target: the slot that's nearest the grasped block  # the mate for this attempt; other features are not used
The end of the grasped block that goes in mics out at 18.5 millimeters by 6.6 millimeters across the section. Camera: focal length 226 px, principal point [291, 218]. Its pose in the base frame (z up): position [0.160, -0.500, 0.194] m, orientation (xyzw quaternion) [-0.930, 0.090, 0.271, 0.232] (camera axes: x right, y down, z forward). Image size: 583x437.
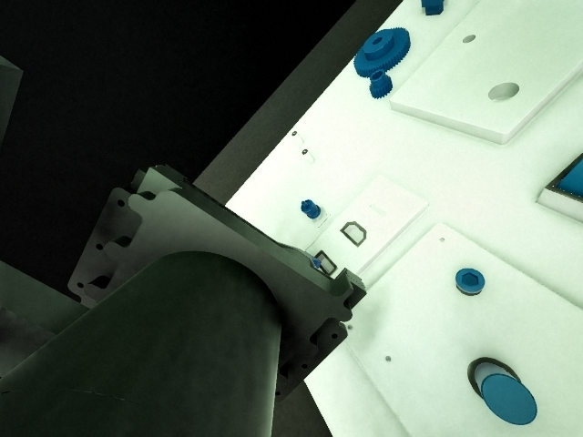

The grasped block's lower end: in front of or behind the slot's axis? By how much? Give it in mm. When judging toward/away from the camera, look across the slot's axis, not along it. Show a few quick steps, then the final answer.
Leading end at [312, 259], slot at [324, 263]
Gap along the axis ≈ 6.4 mm
Pushed straight in, it lands at [315, 261]
Its miss has a component of 9.3 px away from the viewer
Scale that way ≈ 0.99 px/mm
Offset = 9.3 / 0.99 = 9.4 mm
So: Behind, 9.4 mm

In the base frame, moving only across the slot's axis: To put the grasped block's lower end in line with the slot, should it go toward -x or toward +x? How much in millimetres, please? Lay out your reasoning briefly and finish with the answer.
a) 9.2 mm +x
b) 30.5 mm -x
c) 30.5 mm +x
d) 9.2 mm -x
Move toward the bottom of the picture ≈ -2.7 mm, along [-0.59, -0.81, 0.00]
Move away from the viewer ≈ -9.4 mm, along [-0.81, 0.59, 0.00]
x: -2.7 × -0.59 + -9.4 × -0.81 = 9.2 mm
So: a

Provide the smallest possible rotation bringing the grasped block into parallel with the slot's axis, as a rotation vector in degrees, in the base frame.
[-12, 3, 0]

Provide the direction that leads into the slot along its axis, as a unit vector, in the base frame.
[0.00, 0.00, -1.00]

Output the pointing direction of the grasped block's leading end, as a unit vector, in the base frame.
[0.06, 0.21, -0.98]

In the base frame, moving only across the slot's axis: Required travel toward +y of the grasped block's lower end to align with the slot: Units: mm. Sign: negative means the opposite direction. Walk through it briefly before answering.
Move toward the bottom of the picture ≈ -2.7 mm, along [-0.59, -0.81, 0.00]
Move away from the viewer ≈ -9.4 mm, along [-0.81, 0.59, 0.00]
y: -2.7 × -0.81 + -9.4 × 0.59 = -3.4 mm
So: -3.4

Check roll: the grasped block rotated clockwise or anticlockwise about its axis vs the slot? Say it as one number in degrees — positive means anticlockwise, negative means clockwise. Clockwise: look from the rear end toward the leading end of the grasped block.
15

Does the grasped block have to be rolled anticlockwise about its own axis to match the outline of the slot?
No

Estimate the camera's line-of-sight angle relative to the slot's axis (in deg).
29 degrees

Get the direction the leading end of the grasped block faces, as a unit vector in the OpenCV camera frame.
[0.57, 0.17, 0.80]
